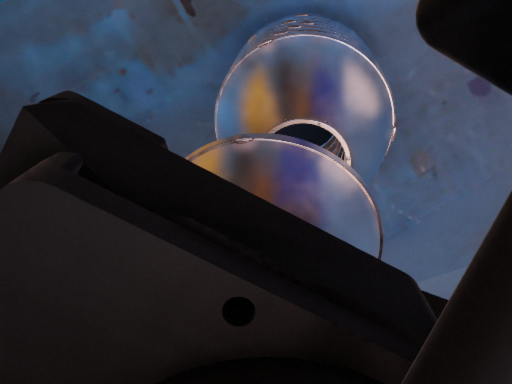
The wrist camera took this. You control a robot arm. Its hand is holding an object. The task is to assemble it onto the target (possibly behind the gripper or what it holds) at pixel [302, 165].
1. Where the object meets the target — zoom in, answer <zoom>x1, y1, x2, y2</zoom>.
<zoom>90, 74, 400, 384</zoom>
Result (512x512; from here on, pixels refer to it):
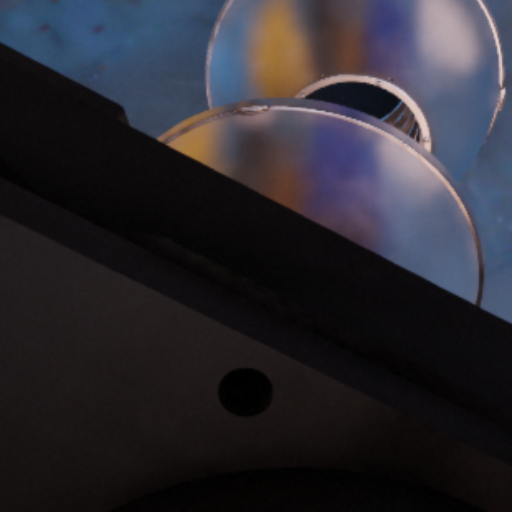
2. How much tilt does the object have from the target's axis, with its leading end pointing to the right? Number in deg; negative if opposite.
2.0
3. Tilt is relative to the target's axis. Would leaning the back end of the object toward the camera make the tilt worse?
No
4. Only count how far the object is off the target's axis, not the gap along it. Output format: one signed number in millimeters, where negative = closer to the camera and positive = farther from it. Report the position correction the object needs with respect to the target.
-18
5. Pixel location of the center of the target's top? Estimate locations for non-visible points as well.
[351, 150]
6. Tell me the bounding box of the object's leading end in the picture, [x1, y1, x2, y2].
[107, 95, 485, 411]
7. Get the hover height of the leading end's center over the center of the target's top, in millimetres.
18
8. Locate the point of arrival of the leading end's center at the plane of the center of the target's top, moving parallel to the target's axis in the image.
[297, 226]
